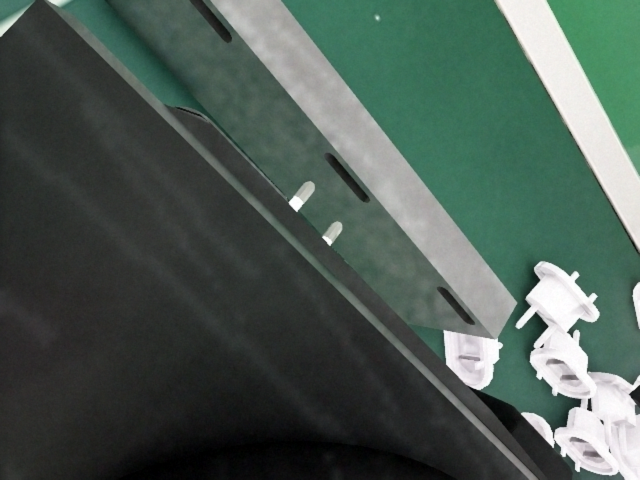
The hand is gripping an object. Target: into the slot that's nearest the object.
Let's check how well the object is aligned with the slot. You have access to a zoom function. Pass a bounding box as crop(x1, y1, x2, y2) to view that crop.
crop(260, 100, 400, 240)
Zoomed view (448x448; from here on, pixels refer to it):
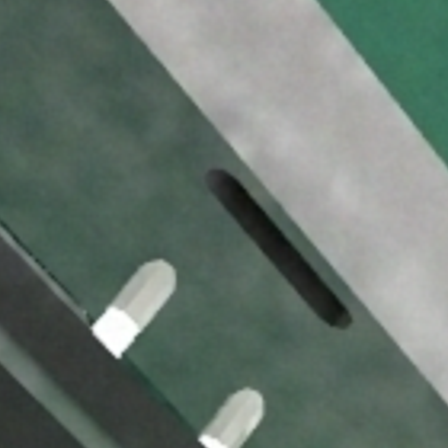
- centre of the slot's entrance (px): (279, 250)
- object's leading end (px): (211, 334)
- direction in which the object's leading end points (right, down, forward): [0.55, -0.73, 0.40]
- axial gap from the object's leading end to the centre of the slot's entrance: 15.9 mm
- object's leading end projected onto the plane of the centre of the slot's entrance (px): (301, 226)
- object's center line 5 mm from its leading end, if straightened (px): (181, 369)
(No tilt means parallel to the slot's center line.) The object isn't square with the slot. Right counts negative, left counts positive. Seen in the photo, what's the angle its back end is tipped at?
-2.0°
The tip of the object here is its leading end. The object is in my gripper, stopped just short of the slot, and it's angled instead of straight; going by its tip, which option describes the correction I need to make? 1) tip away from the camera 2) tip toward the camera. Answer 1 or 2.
2
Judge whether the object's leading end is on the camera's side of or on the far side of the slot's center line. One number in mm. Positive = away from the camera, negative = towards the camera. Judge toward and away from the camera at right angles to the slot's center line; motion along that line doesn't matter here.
-6.9
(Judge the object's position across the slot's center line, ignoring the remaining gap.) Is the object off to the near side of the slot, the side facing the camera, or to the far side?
near
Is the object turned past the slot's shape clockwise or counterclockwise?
clockwise
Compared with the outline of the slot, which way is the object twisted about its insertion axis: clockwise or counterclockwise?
It's twisted clockwise.
